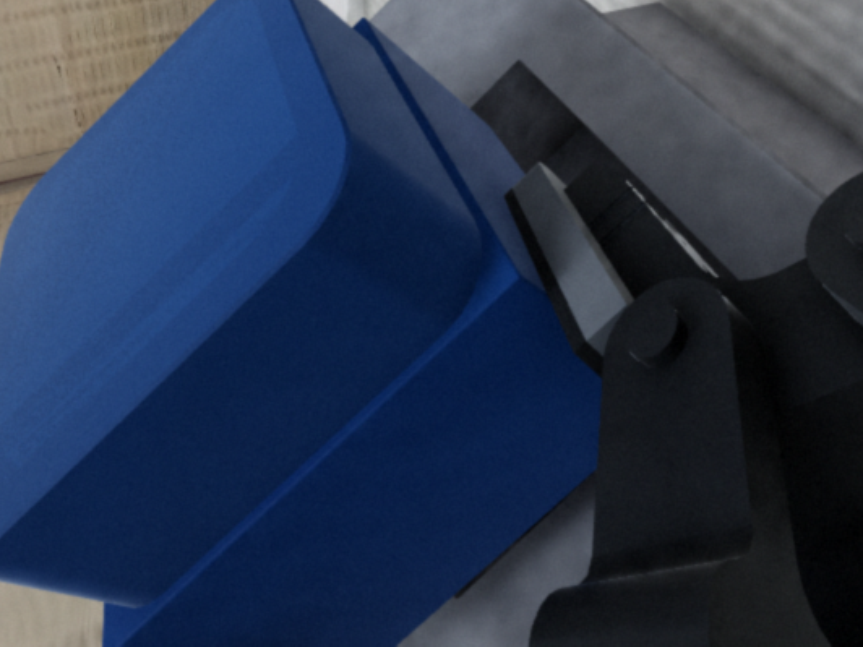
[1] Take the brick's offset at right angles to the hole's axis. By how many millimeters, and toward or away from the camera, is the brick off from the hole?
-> 3.7 mm away from the camera.
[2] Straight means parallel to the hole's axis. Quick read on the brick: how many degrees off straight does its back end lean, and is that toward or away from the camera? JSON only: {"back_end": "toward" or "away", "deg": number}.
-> {"back_end": "away", "deg": 10}
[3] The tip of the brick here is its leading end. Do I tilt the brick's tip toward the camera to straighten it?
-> No.
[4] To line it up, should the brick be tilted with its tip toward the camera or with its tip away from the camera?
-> Tilt it 10° with its tip away from the camera.
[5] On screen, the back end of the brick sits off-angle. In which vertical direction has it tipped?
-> Up
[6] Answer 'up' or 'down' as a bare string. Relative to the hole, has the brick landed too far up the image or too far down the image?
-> down
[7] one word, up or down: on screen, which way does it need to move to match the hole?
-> up
